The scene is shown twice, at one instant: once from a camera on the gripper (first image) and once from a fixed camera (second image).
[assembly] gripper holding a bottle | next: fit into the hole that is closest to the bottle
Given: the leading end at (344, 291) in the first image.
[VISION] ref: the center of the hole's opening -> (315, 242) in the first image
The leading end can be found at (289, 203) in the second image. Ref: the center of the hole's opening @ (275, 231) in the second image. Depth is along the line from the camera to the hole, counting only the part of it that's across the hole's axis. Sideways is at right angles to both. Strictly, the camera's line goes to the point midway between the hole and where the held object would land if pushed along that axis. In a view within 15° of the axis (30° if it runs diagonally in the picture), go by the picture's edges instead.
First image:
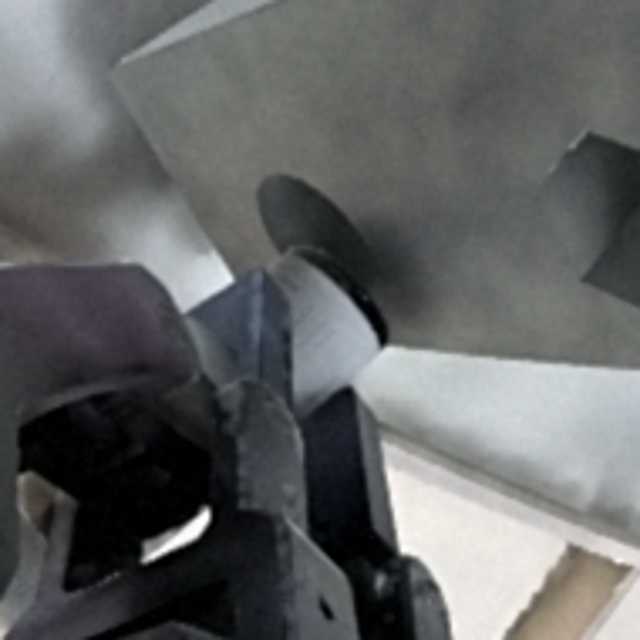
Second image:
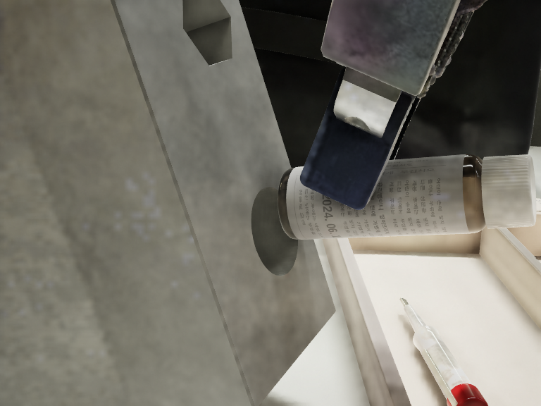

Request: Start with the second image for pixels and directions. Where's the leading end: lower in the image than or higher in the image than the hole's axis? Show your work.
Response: Leading end at (289, 203), hole at (275, 231)
Gap along the axis ≈ 3.3 mm
Pushed straight in, it lands at (280, 205)
Its miss has a component of 24.3 px up in the image
Scale that way ≈ 3.04 px/mm
Offset = 24.3 / 3.04 = 8.0 mm
Answer: Higher
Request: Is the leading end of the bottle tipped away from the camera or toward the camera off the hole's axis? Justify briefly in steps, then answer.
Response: If it were straight, the bottle would be seen about 61° from end-on
It's seen about 69° from end-on
Its rear end leans 69 - 61 = 8° away from the camera, so its leading end points toward the camera
Answer: Toward
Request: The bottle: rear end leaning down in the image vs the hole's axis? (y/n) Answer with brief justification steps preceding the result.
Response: Leading end at (289, 203)
50 mm back along its center line: (441, 195)
If it were straight, that would be at (433, 176)
The difference has a component of 19.9 px down in the image
At about 3.31 px/mm, that's 19.9 / 3.31 = 6.0 mm
Its rear end leans asin(6.0 / 50) = 7° that way, so its leading end points up in the image
Answer: Yes
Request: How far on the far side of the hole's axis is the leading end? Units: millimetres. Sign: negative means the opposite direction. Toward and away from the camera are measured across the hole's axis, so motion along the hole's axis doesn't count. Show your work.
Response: The second image: leading end at (289, 203), hole at (275, 231)
The first image: leading end at (344, 291), hole at (315, 242)
Let g be the gap along the axis, d the offset away from the second image's camera, and s the offset downward in the second image
s ≈ -8.0 mm
In the second image it looks 5.9 mm out along the axis: 0.87 g + 0.5 d + 0.01 s = 5.9
In the first image it looks 9.7 mm across the axis (down is positive): 0.81 d - 0.59 s = 9.7
Solving: g = 3.3 mm, d = 6.1 mm
Answer: 6.1
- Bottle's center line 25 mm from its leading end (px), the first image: (236, 390)
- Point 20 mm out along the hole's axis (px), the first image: (233, 311)
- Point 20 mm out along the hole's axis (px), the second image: (330, 221)
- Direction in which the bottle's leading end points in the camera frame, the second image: [-0.92, 0.05, 0.39]
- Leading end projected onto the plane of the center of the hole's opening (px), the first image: (357, 280)
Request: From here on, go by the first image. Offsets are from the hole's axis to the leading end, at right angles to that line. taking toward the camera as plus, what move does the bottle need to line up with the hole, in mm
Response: -2.5 mm
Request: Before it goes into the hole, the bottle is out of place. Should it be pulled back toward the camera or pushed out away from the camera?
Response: Pushed out
